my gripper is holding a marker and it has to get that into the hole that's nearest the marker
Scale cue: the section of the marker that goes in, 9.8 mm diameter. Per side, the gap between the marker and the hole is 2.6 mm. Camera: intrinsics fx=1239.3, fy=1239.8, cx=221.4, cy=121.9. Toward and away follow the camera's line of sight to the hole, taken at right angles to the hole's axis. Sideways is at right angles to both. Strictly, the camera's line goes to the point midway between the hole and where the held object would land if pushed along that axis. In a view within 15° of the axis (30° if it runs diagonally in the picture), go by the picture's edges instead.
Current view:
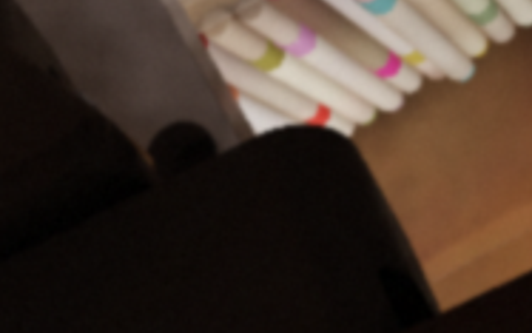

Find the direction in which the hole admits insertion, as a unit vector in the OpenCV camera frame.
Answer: [0.36, 0.25, 0.90]

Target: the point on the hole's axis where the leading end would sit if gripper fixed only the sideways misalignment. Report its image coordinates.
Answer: (137, 133)

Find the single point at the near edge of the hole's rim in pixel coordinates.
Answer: (212, 175)

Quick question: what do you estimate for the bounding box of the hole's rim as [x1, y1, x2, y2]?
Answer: [145, 121, 217, 196]

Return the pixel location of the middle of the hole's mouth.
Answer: (180, 158)

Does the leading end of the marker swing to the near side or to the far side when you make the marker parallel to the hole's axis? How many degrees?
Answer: Hard to tell from this view: somewhere between 19° to the near side and 11° to the far side. I'd look again from closer, or from another side.

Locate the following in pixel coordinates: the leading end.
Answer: (130, 173)

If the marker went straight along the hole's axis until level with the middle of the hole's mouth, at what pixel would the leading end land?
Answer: (175, 196)

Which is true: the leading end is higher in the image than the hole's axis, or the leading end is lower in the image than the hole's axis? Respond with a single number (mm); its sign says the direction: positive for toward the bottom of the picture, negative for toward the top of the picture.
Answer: 6.9

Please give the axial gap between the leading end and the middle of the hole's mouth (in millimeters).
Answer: 20.1 mm

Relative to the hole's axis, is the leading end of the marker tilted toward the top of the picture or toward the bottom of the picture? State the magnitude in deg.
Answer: Can't tell exactly from this view: probably between 6° up and 24° down. I'd look again from closer, or from another side.
